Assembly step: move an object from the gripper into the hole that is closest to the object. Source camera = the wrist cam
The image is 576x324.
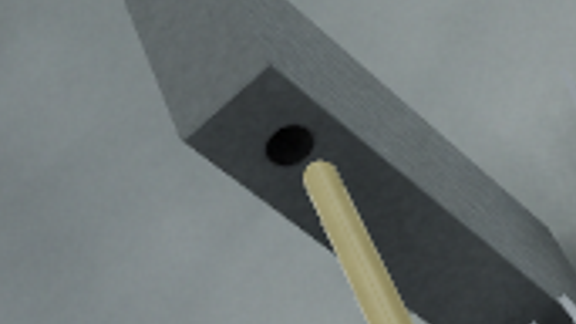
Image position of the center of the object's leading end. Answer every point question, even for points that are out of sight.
(316,169)
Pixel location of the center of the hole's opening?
(290,146)
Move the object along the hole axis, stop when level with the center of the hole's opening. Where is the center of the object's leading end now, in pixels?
(286,108)
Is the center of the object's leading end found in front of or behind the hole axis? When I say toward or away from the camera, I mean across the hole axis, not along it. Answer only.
in front
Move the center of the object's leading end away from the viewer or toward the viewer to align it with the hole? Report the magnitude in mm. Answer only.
away, 5.6 mm
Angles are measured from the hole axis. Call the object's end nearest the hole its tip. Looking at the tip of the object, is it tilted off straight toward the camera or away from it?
Toward
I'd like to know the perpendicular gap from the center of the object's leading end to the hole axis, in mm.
5.9 mm
